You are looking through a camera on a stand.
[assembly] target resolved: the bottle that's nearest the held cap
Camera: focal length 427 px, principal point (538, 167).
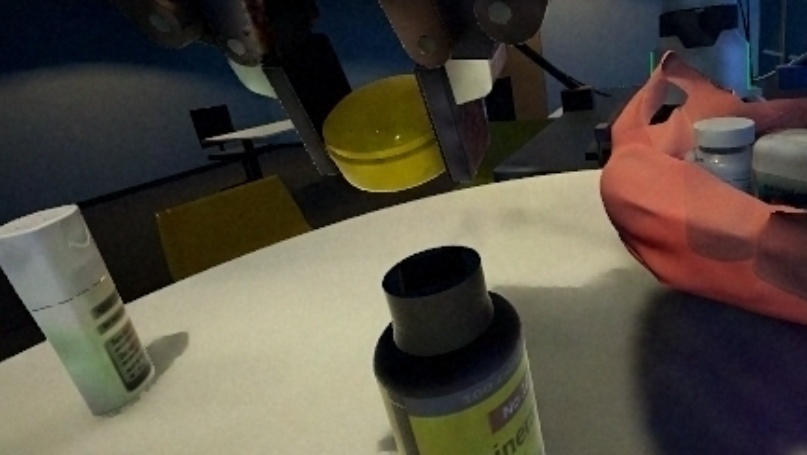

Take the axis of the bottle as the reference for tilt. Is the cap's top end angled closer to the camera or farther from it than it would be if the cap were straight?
It's angled closer to the camera.

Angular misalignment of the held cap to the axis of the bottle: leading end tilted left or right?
right

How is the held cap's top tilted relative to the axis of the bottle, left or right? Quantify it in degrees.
8° left

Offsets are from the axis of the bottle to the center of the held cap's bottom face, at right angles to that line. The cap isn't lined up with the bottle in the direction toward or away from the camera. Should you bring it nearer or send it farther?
Nearer

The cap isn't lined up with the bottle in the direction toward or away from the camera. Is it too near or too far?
Too far

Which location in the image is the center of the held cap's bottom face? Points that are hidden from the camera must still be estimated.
(405, 146)

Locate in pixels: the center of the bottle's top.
(432, 268)

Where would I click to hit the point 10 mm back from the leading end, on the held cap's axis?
(394, 121)

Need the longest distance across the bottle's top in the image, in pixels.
103

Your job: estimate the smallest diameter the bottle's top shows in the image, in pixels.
45

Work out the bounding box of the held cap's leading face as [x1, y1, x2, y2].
[341, 109, 467, 192]

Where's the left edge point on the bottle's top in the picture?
(381, 283)

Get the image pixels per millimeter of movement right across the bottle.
3.2

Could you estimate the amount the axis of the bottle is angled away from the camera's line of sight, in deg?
63

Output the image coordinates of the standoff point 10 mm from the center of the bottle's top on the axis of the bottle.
(426, 241)

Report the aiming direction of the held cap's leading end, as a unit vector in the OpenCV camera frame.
[0.11, 0.73, 0.68]

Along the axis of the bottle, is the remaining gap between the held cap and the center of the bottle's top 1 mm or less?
no

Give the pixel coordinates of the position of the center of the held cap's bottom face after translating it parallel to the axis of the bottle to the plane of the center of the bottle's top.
(430, 255)

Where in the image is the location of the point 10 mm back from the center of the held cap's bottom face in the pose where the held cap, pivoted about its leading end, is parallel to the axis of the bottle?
(397, 115)
